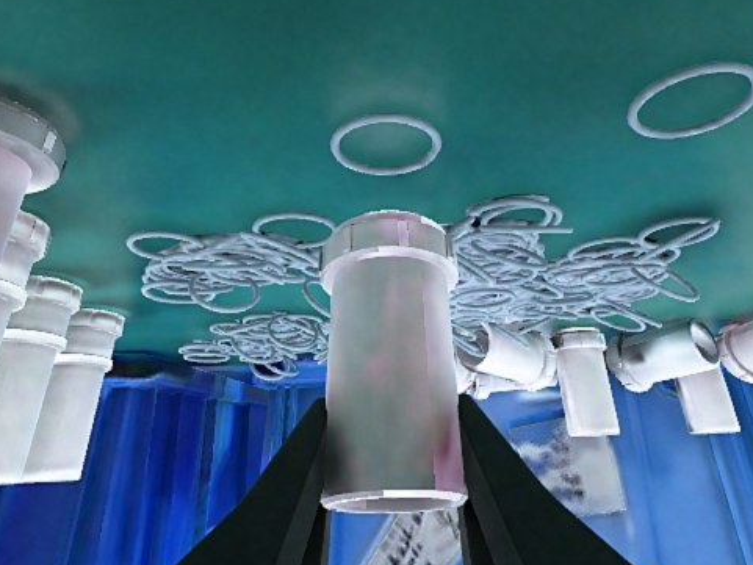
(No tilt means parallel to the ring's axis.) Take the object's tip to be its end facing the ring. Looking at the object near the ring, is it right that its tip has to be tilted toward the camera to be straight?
Yes
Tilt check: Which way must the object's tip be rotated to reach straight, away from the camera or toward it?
The tip must be rotated 9° toward the camera.
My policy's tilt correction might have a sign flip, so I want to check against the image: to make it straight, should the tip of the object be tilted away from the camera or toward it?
The tip should be tilted toward the camera.
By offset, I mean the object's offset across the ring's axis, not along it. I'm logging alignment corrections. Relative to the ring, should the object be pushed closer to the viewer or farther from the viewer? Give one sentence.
It should be pushed closer to the viewer.
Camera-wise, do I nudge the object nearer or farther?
nearer
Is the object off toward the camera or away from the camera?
away from the camera
